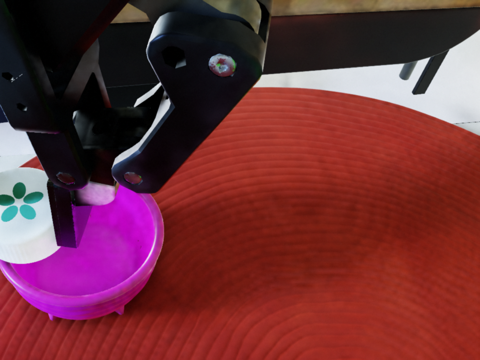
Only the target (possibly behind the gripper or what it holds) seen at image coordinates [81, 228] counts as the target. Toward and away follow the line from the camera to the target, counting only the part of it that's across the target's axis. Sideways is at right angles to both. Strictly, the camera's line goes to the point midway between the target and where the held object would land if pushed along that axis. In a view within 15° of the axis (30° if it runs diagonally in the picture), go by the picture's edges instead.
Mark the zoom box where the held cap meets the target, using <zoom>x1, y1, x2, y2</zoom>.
<zoom>0, 110, 230, 340</zoom>
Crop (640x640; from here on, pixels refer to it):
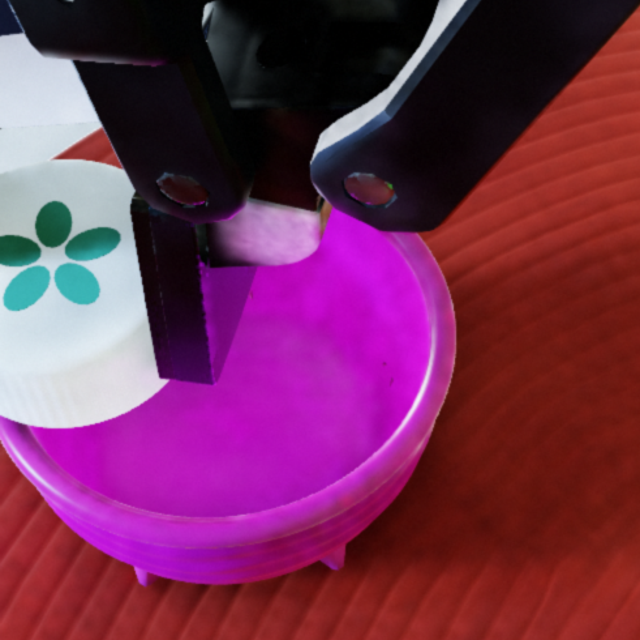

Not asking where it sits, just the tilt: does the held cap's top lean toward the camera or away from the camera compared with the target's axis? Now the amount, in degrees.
Toward, 5 deg

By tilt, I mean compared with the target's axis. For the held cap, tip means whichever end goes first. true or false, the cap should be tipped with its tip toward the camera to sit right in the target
true

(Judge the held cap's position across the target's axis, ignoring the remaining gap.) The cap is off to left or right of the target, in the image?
Left

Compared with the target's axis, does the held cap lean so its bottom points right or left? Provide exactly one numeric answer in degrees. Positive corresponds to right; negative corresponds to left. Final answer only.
2
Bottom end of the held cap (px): [77, 323]
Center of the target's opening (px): [225, 328]
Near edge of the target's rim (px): [267, 509]
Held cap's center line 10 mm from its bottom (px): [62, 283]
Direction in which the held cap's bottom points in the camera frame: [-0.13, 0.55, 0.83]
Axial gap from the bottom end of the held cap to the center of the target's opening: 3 mm
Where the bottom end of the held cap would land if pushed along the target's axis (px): [80, 335]
